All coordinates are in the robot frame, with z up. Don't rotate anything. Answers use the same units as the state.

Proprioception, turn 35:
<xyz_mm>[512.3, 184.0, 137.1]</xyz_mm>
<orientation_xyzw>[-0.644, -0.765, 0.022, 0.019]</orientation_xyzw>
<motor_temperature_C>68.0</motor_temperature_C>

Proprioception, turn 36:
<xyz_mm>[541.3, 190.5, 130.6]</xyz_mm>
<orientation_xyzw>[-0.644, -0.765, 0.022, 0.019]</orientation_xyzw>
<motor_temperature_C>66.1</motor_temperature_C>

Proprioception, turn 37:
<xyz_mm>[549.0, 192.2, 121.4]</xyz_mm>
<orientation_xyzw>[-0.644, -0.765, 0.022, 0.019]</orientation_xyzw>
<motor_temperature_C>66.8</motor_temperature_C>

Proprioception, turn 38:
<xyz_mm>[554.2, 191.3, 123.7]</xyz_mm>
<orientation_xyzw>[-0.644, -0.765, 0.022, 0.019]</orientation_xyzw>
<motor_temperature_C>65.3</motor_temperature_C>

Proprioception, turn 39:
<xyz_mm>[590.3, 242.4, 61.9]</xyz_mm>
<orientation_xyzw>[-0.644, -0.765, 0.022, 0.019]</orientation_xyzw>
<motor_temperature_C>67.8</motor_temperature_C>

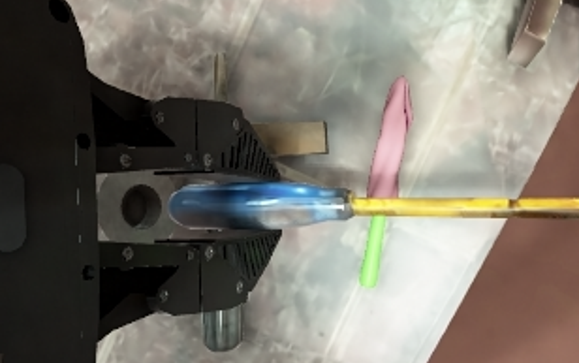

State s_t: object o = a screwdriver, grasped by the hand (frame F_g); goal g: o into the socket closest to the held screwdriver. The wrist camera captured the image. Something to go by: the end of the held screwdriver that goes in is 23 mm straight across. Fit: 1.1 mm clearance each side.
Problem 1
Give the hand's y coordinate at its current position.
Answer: 242.4

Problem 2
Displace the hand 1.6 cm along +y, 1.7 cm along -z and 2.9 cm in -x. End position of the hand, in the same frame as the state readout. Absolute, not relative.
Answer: [561.3, 258.4, 44.9]

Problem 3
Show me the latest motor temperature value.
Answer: 67.8 C
